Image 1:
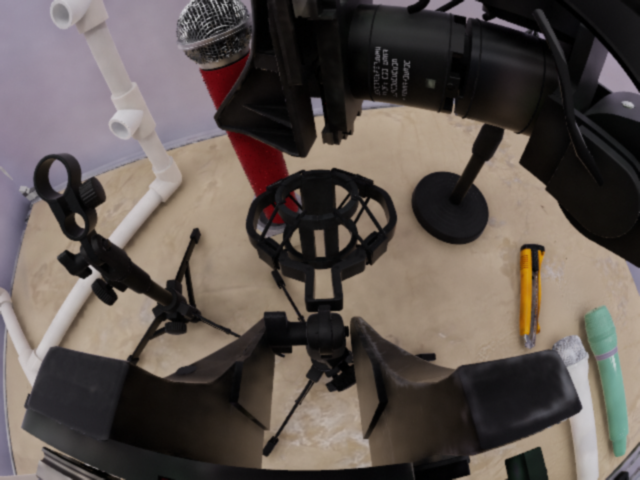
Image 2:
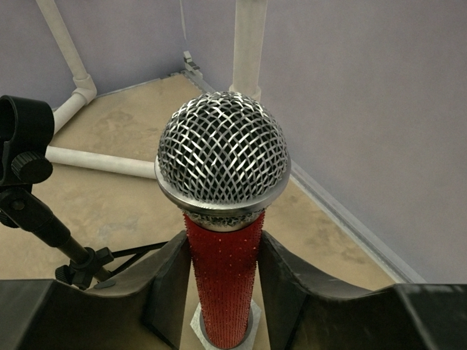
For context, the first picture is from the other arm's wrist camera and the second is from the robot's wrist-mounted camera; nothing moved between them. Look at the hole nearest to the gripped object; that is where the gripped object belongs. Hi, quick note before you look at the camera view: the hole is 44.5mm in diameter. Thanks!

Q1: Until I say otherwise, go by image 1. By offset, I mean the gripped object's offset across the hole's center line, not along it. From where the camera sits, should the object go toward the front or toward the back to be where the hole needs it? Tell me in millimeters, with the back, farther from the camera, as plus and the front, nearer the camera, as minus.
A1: +4.6 mm
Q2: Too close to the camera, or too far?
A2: Too close.
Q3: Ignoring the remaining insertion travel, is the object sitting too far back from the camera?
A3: No.
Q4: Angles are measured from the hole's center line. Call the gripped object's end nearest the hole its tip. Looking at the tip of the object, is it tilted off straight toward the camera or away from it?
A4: Toward
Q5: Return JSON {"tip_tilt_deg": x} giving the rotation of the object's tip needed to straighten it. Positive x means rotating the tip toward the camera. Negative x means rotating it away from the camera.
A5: {"tip_tilt_deg": -4.0}
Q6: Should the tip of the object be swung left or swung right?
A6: It should be swung left.
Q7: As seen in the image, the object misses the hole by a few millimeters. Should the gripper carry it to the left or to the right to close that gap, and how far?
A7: To the left, 6.1 mm
